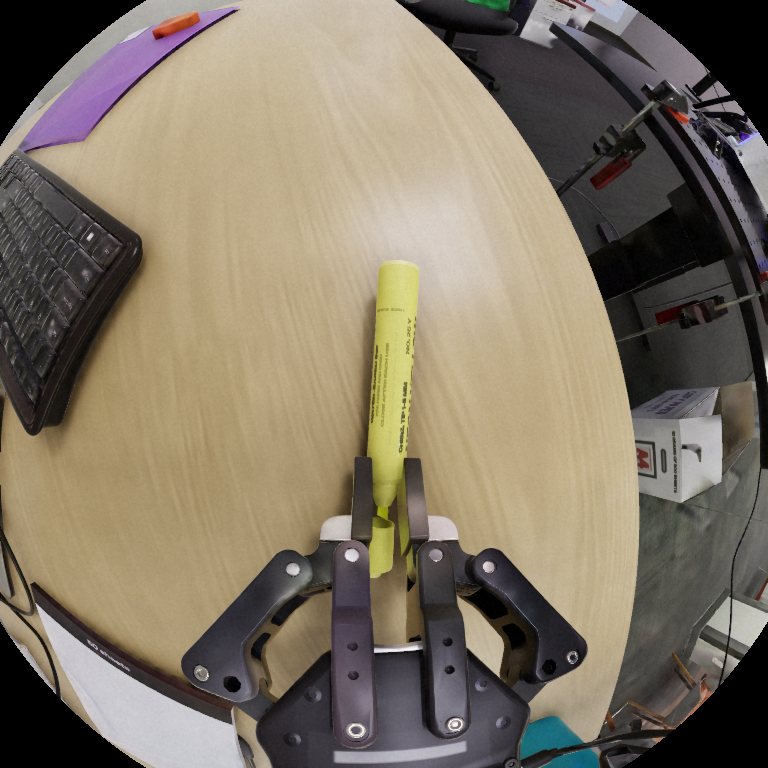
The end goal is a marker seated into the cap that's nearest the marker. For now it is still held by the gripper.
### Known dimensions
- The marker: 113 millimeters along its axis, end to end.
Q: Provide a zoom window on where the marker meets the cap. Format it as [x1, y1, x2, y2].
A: [340, 440, 450, 550]
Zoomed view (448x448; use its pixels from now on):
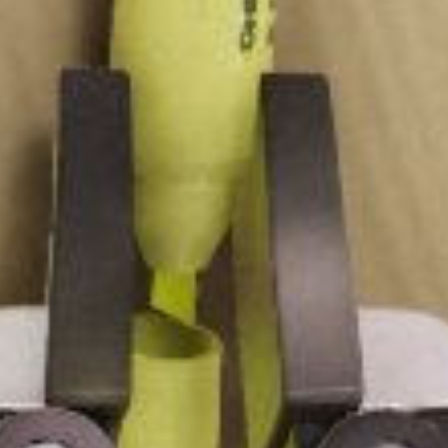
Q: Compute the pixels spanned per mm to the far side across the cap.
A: 3.1
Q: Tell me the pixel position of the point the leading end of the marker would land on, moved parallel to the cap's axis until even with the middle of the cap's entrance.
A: [177, 340]
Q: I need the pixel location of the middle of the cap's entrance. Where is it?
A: [156, 337]
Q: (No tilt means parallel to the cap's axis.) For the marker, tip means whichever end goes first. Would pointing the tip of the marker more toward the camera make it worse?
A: No
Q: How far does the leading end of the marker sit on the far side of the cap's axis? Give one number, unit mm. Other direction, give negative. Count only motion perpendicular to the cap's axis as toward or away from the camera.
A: -0.1
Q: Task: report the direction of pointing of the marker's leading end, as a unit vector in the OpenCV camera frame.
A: [-0.07, 1.00, 0.02]
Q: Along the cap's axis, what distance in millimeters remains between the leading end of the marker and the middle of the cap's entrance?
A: 2.2 mm
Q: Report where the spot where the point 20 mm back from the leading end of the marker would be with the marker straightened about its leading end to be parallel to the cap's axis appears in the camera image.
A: [203, 153]
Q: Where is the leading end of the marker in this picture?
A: [180, 322]
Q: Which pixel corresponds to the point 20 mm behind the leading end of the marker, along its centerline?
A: [192, 157]
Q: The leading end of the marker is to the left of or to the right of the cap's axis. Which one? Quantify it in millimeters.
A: 2.4 mm right
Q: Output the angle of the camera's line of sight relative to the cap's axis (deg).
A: 69
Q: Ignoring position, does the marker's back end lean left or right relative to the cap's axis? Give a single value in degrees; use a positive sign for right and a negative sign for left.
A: -3
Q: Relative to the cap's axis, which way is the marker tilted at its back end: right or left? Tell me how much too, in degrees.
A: 3° left
